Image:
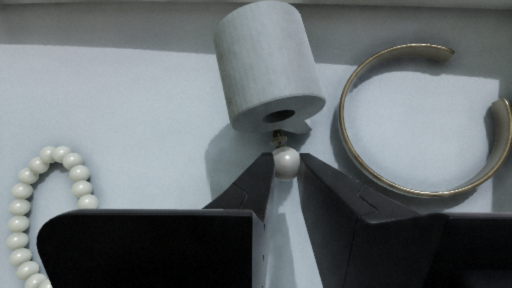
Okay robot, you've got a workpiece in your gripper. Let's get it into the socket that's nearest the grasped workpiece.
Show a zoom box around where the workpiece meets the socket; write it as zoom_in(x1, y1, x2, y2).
zoom_in(220, 100, 350, 230)
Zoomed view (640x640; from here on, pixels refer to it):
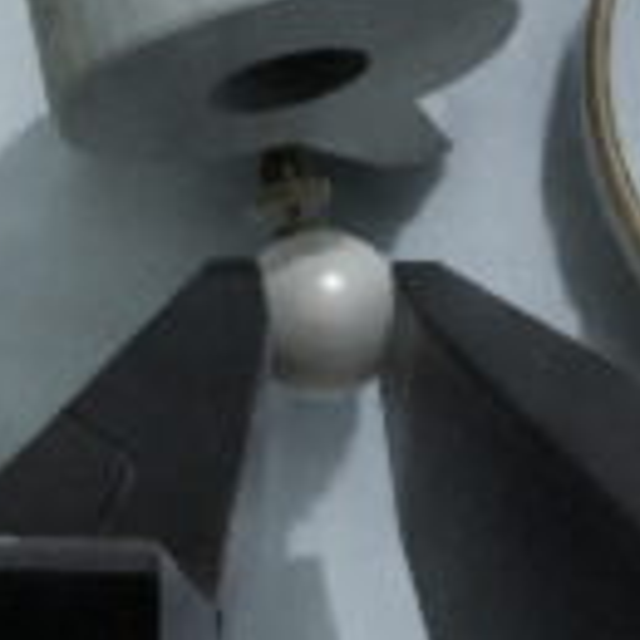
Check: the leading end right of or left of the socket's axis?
left
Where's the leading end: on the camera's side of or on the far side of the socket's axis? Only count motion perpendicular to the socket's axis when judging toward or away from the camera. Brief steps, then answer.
Leading end at [276, 150], socket at [287, 82]
Gap along the axis ≈ 2.3 mm
Pushed straight in, it lands at [269, 122]
Its miss has a component of 35.0 px away from the camera
Scale that way ≈ 3.71 px/mm
Offset = 35.0 / 3.71 = 9.4 mm
So: far side
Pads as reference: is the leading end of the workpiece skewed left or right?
left
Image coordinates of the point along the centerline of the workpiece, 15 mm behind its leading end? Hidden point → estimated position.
[324, 325]
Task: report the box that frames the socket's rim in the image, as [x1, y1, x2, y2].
[204, 47, 369, 113]
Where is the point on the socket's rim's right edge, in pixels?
[370, 60]
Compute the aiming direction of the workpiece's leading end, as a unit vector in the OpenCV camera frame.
[-0.23, -0.93, 0.30]
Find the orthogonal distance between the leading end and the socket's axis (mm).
9.7
